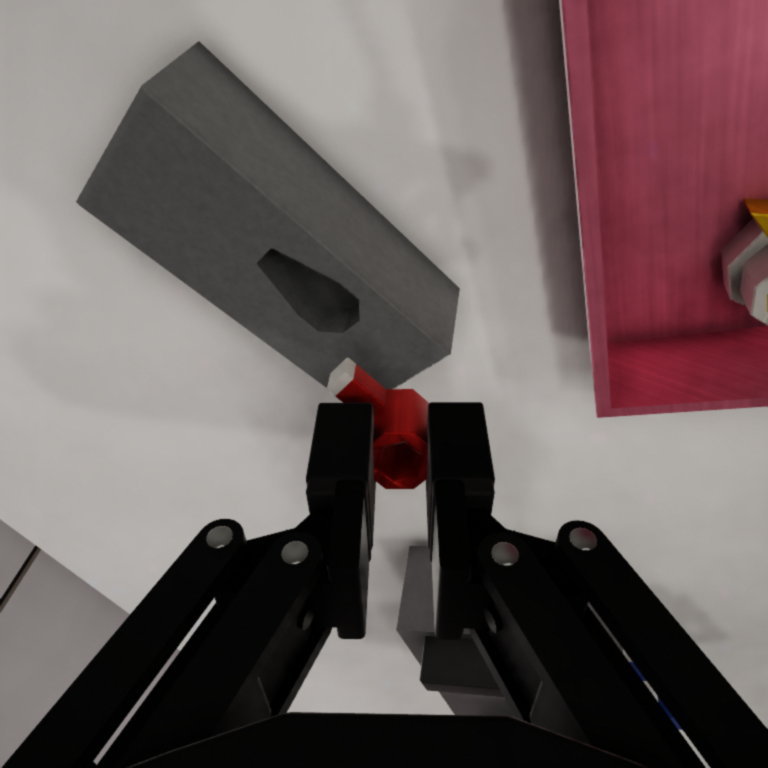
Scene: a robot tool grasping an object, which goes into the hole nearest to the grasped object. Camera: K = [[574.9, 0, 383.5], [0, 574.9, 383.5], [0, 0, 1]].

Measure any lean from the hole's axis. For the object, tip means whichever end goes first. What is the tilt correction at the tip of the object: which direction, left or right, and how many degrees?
Right, 3°
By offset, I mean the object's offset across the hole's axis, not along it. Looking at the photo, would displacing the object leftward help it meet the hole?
Yes
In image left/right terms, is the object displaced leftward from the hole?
No
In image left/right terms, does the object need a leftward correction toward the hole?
Yes
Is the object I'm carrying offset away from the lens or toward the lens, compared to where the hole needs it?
It's offset away from the lens.
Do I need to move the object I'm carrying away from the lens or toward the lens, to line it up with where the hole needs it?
I need to move it toward the lens.
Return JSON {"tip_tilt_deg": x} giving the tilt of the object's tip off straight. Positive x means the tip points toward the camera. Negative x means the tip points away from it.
{"tip_tilt_deg": -18}
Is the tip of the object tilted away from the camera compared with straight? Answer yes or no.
yes
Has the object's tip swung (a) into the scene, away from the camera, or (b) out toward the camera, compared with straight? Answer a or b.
a
